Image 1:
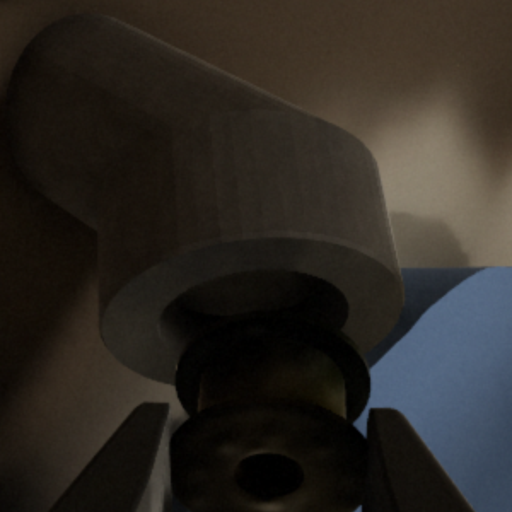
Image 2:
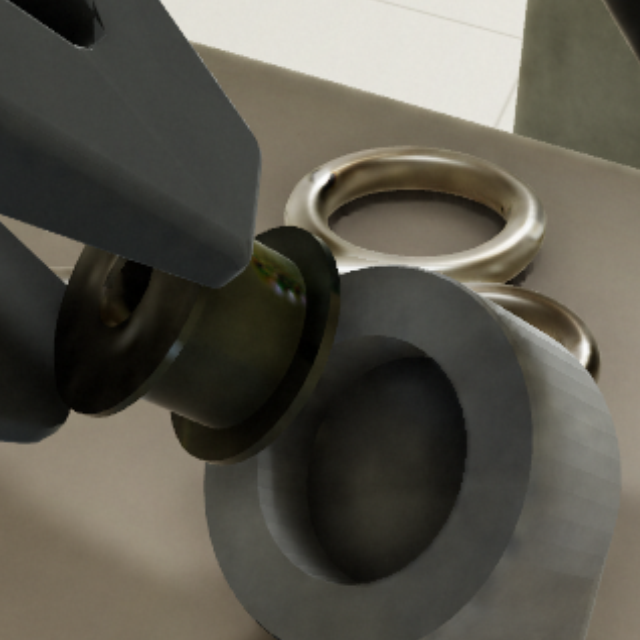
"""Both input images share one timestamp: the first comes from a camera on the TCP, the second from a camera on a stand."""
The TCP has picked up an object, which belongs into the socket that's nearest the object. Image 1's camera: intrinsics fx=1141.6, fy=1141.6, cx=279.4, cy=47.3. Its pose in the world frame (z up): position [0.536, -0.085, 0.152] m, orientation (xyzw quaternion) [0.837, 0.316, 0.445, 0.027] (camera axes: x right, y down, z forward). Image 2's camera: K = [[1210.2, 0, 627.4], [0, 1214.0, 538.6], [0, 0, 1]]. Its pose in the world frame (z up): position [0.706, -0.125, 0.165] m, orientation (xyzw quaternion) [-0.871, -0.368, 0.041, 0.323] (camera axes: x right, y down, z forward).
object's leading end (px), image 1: (273, 379)
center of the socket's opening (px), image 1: (254, 321)
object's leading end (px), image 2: (256, 346)
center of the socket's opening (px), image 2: (357, 458)
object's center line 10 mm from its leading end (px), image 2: (146, 293)
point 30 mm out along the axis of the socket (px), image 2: (81, 372)
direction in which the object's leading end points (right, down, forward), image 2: [0.59, 0.28, 0.75]
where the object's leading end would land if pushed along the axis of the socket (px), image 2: (340, 380)
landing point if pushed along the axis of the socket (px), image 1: (262, 286)

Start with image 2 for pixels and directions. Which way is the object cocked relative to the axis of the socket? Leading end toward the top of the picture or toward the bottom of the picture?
down

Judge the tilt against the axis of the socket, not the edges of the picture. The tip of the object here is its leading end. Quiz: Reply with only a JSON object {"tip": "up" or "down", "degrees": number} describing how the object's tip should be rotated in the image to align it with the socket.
{"tip": "up", "degrees": 4}

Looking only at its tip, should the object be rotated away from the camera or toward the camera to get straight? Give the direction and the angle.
Away from the camera, 16°

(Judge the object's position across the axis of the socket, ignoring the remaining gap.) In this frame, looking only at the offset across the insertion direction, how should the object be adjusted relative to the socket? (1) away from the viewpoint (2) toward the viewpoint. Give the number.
2

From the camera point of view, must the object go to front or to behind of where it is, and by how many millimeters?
To front, 5 mm
